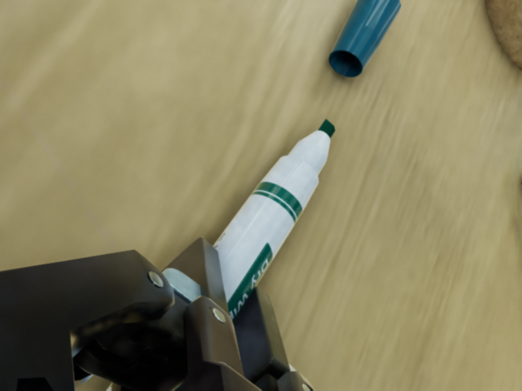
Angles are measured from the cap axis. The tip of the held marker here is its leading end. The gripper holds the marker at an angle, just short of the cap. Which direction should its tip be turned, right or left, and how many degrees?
Left, 5 degrees
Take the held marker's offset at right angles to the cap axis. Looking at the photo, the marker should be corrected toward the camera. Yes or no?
Yes
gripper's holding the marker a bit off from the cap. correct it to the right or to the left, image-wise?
to the left
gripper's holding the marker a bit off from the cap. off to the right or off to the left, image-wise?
to the right
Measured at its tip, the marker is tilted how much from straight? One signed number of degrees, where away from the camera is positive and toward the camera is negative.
+2°
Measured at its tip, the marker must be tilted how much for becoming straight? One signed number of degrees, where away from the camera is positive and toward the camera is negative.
-2°
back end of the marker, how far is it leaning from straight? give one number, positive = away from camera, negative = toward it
-2°
